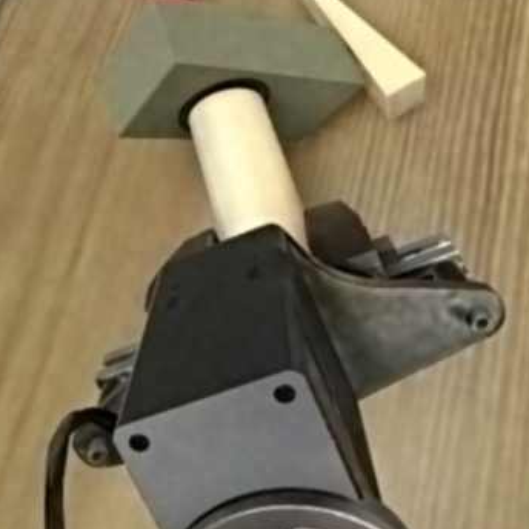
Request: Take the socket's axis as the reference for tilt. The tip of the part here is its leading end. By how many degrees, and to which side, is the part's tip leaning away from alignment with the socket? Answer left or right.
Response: 2.3 degrees, right

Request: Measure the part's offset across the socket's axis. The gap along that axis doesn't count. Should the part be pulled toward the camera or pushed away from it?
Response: pushed

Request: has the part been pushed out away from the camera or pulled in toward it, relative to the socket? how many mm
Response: pulled in toward the camera, 3.2 mm

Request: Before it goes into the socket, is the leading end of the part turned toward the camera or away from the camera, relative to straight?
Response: away

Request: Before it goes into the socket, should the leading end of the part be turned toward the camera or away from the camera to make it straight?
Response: toward
